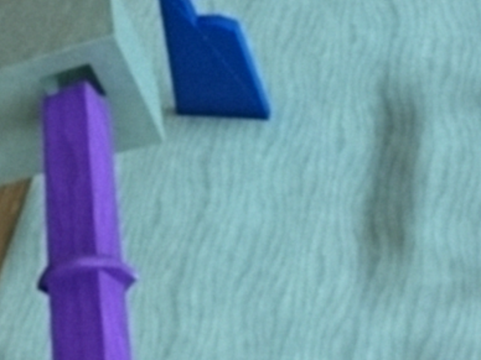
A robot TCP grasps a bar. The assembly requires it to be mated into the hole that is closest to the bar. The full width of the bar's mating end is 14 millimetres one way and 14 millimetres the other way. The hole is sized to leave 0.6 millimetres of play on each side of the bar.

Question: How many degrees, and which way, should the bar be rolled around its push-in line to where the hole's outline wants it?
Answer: 8° clockwise.

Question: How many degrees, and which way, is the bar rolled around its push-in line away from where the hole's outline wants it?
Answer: 8° counterclockwise.

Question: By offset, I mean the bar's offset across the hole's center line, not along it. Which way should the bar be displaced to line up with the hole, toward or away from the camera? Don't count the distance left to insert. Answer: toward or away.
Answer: toward
